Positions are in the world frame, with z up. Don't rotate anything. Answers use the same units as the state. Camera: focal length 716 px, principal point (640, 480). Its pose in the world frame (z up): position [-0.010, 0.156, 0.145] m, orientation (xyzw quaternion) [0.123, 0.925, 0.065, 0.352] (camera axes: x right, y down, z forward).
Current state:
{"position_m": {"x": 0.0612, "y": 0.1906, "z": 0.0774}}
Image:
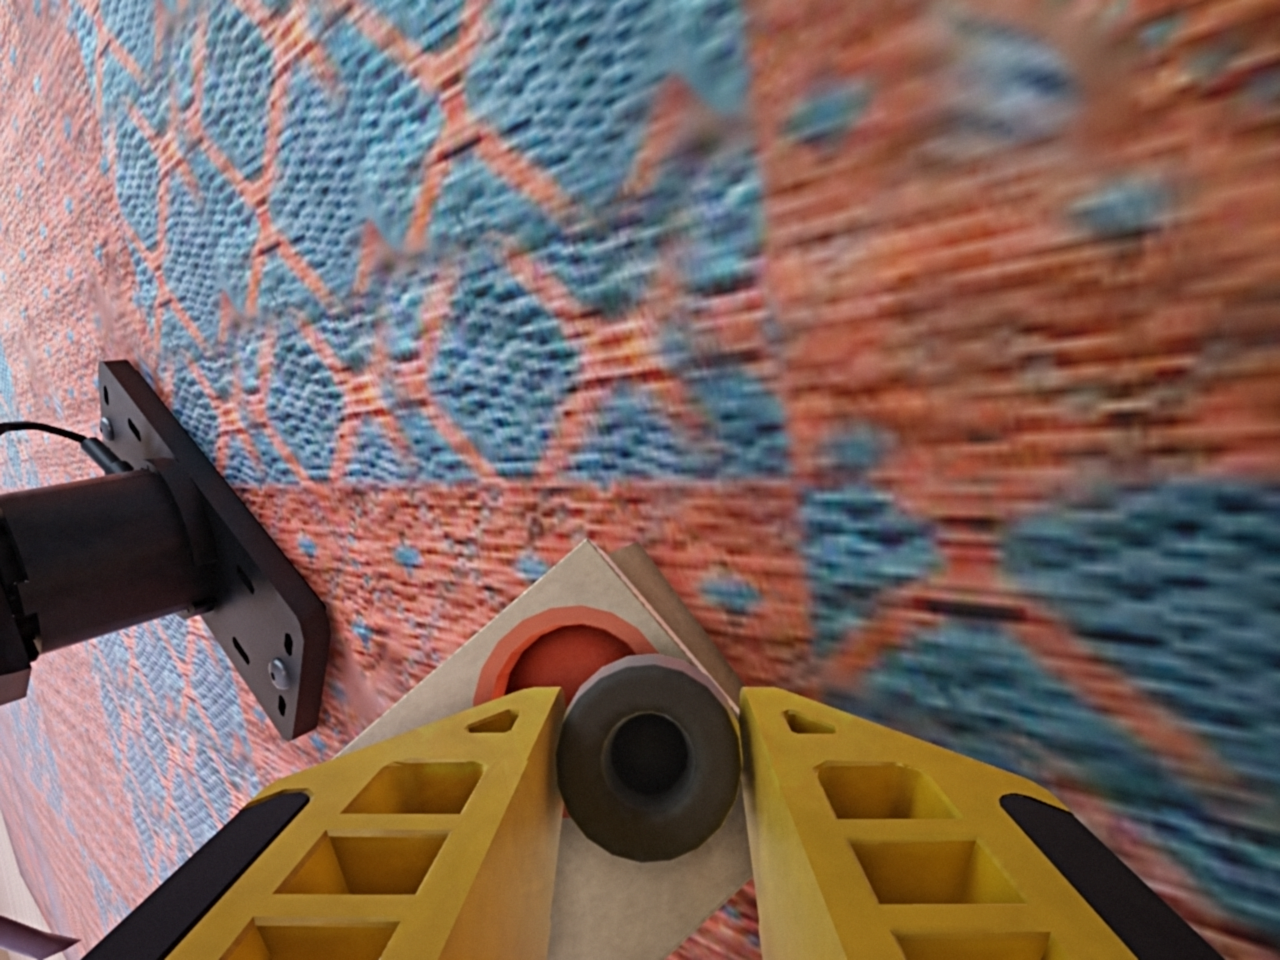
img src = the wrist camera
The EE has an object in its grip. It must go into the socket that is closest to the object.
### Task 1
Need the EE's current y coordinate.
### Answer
0.1906

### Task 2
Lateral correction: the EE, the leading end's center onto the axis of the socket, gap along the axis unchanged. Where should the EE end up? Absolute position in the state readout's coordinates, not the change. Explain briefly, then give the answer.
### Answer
Now at {"x": 0.0612, "y": 0.1906, "z": 0.0774}
Move by {"x": 0.0099, "y": -0.0069, "z": 0.0064}
x: 0.0612 + 0.0099 = 0.0711
y: 0.1906 - 0.0069 = 0.1837
z: 0.0774 + 0.0064 = 0.0838
=> {"x": 0.0711, "y": 0.1837, "z": 0.0838}
